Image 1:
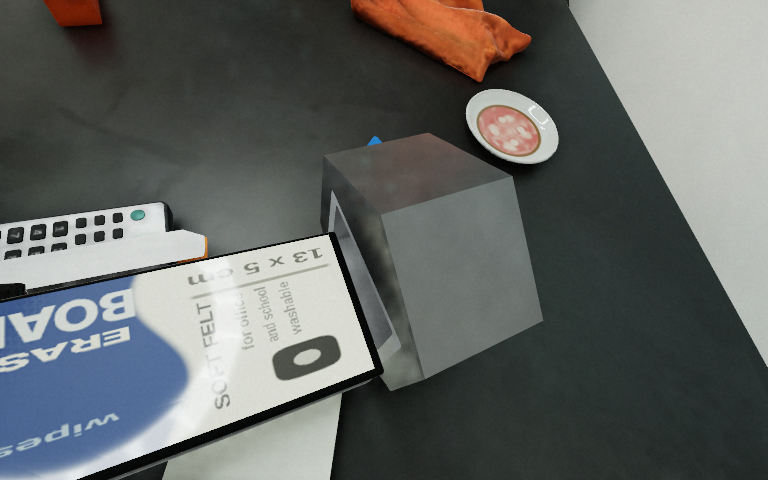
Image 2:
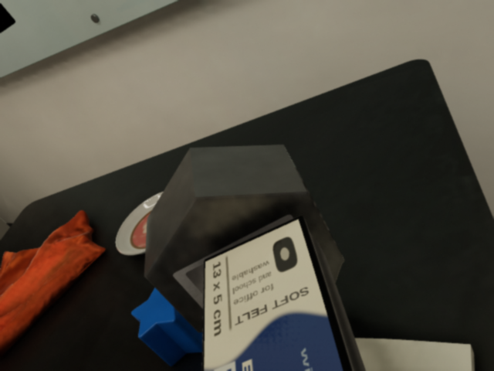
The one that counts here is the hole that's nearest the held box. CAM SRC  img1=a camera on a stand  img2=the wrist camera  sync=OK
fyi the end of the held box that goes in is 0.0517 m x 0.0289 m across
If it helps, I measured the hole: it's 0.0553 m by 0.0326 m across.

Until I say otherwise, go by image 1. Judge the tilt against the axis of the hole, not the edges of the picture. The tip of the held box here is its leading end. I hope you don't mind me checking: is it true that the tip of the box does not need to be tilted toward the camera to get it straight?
No

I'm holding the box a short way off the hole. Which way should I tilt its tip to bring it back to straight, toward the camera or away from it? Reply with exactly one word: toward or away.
toward

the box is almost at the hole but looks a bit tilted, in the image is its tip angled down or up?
its tip is angled down.

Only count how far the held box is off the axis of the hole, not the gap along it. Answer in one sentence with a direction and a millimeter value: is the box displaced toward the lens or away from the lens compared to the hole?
It is displaced 12 mm toward the lens.

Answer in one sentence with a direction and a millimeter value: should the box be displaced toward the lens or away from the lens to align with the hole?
It should be displaced 12 mm away from the lens.

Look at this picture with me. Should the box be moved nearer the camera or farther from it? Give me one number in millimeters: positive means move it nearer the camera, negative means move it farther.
-12 mm

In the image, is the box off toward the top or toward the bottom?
Bottom
